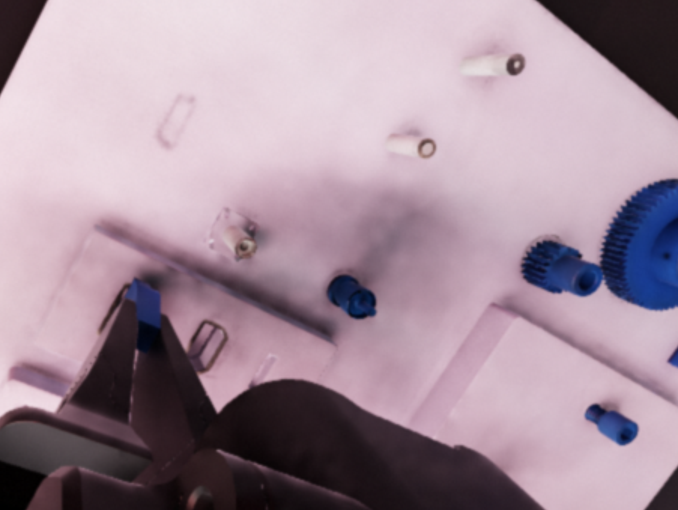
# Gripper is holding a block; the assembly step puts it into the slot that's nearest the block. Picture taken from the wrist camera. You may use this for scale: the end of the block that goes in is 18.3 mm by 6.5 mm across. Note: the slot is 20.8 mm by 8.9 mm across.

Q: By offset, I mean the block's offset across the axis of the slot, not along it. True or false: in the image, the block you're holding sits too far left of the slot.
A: False
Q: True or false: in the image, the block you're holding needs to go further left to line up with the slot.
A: True
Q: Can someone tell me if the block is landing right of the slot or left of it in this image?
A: It's landing right of it.
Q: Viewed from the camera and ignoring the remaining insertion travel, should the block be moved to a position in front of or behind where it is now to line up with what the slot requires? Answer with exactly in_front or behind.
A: behind
